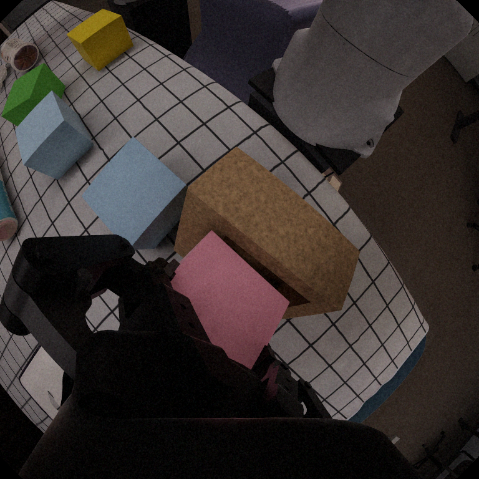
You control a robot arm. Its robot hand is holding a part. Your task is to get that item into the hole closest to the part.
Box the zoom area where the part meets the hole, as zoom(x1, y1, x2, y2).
zoom(170, 160, 390, 380)
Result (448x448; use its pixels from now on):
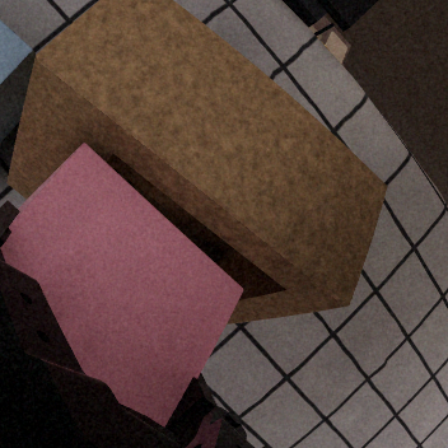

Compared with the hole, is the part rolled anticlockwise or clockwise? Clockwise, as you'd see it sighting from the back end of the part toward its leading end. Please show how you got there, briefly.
Across its leading end, its midline runs from (48, 177) to (185, 299)
Matched to the hole, that would run from (45, 181) to (192, 297)
So it's rolled about 8° clockwise
Final answer: clockwise

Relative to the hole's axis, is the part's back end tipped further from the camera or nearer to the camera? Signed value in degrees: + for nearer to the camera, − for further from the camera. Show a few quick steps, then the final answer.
If it were straight, the part would be seen about 70° from end-on
It's seen about 65° from end-on
Its back end leans 70 - 65 = 5° nearer to the camera, so its leading end points further from the camera
Final answer: +5

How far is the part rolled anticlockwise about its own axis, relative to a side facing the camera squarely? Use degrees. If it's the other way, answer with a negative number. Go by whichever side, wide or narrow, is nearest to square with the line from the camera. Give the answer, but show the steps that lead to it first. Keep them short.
Across its leading end, its midline runs from (48, 177) to (185, 299)
Square to the camera, that would run from (43, 186) to (197, 295)
So it's rolled about 15° clockwise
Final answer: -15

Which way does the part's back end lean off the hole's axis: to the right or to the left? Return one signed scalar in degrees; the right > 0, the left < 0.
0
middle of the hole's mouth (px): (159, 248)
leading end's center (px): (119, 241)
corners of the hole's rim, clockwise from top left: (109, 150), (286, 290), (191, 309), (65, 213)
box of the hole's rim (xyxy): [65, 150, 286, 309]
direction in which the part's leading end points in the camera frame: [0.50, -0.65, 0.57]
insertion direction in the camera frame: [0.52, -0.69, 0.50]
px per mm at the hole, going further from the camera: 1.0
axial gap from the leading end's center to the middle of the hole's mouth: 5.8 mm
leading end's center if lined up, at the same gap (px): (151, 260)
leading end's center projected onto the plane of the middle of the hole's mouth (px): (128, 229)
